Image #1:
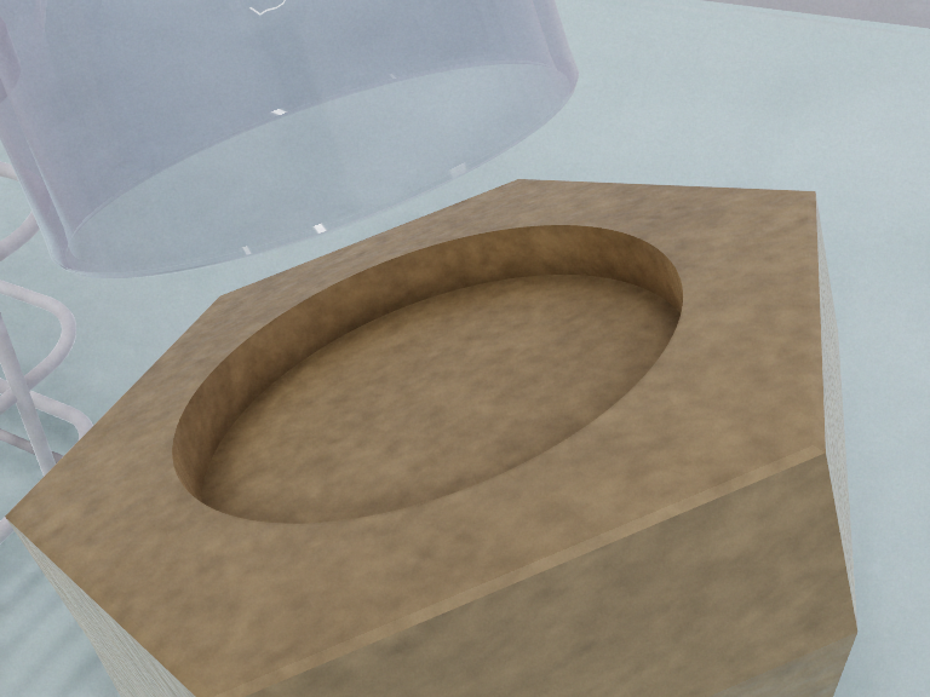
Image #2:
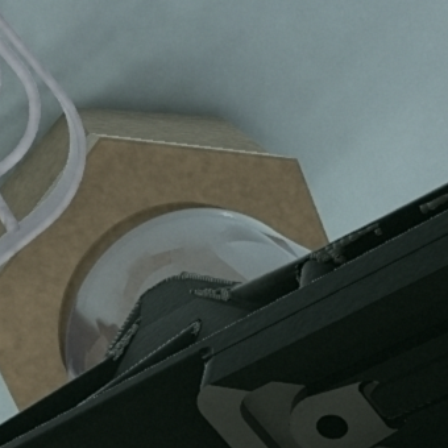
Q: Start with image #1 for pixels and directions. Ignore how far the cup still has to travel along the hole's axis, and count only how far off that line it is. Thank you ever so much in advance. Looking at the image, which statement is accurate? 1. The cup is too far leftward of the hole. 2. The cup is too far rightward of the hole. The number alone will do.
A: 1
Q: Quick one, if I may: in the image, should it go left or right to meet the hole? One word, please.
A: right
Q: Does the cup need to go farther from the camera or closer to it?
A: Closer to the camera, by 4 mm.
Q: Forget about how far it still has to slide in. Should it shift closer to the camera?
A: Yes
